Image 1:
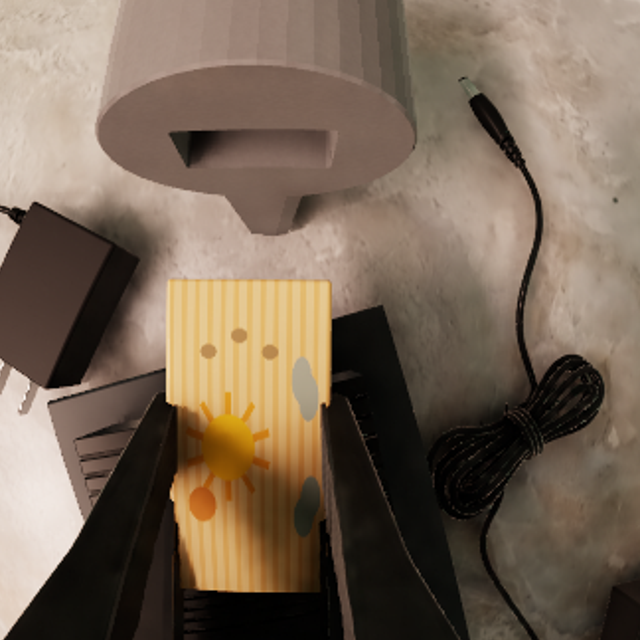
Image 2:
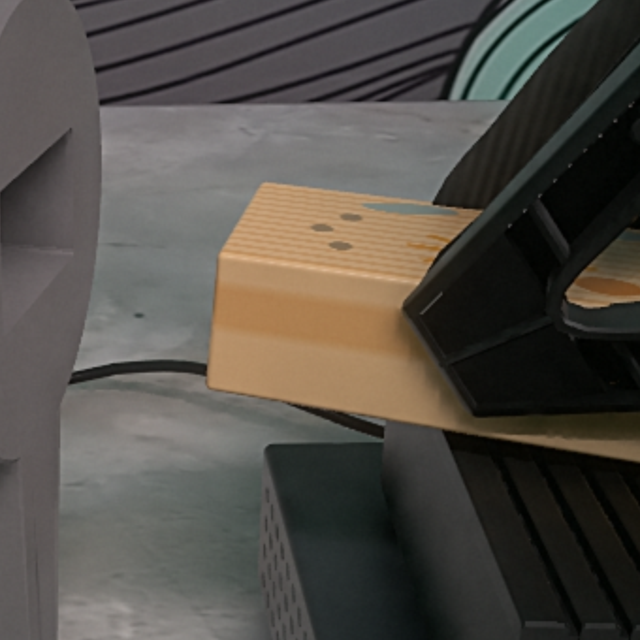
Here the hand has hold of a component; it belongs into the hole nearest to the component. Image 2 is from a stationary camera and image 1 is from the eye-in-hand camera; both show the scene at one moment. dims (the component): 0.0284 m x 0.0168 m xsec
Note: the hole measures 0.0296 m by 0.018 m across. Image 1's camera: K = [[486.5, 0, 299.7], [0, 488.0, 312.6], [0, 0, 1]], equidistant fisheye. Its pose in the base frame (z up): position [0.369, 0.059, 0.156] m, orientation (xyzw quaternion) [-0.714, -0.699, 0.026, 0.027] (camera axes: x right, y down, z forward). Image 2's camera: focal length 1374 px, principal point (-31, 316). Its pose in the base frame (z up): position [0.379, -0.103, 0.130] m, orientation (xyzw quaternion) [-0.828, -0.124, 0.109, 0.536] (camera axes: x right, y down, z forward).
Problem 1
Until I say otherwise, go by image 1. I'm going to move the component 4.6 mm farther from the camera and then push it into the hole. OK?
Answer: Not yet. That move goes the wrong way. Tilt the component's back end 3° closer to the camera, pivoting on its leading end. Move the component 4.6 mm closer to the camera. Then guide it straight in.
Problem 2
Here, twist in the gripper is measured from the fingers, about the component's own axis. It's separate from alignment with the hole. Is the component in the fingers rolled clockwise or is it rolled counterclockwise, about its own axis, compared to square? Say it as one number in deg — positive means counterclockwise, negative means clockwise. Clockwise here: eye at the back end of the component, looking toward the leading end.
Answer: 0
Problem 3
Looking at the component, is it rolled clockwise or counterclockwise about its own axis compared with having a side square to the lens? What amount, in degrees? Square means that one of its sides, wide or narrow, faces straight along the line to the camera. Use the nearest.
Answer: 4° counterclockwise
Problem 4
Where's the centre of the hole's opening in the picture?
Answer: (255, 150)
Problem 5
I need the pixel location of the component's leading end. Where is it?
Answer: (251, 282)
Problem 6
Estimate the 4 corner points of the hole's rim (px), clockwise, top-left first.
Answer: (167, 132), (339, 130), (330, 168), (187, 168)
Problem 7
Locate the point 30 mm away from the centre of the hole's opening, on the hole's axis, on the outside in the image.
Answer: (251, 310)
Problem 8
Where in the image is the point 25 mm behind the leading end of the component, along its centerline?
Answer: (250, 416)
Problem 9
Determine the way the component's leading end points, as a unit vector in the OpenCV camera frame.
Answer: [0.01, -1.00, 0.02]
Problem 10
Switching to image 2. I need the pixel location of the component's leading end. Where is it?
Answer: (233, 279)
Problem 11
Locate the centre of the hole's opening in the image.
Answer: (39, 226)
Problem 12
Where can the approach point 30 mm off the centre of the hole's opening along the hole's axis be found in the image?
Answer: (282, 246)
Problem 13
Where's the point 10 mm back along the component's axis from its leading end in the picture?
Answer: (318, 292)
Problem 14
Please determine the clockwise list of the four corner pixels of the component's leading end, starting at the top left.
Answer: (260, 180), (247, 302), (203, 391), (216, 252)
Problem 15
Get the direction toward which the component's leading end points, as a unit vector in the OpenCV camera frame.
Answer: [-0.94, -0.15, 0.32]
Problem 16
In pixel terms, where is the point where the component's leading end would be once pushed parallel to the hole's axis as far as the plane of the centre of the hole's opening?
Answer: (39, 262)
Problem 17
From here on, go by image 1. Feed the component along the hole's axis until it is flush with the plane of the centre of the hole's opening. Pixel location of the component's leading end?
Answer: (254, 159)
